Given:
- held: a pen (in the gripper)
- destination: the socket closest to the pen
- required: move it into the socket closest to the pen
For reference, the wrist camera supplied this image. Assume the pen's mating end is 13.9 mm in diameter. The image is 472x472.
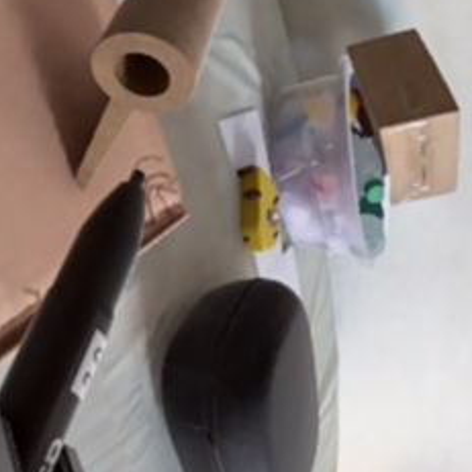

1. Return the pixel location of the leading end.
(141, 170)
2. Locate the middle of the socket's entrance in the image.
(141, 75)
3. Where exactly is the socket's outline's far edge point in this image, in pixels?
(134, 94)
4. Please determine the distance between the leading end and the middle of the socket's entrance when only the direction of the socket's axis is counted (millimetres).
23.1 mm
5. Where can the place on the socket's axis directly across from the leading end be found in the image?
(112, 138)
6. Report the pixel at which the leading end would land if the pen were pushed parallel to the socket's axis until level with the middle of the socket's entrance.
(166, 106)
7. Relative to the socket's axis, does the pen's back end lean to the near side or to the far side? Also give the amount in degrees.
near side, 3°
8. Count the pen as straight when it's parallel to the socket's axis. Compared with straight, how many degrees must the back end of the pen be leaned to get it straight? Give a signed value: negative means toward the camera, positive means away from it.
+3°
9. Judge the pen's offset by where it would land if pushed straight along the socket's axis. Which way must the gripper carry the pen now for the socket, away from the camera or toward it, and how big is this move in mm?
Toward the camera, 7.1 mm.
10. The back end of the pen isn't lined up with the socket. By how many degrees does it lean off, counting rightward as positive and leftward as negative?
-2°
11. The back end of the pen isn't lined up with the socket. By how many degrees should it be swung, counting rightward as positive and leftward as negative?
+2°
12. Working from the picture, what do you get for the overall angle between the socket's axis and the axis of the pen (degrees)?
3°
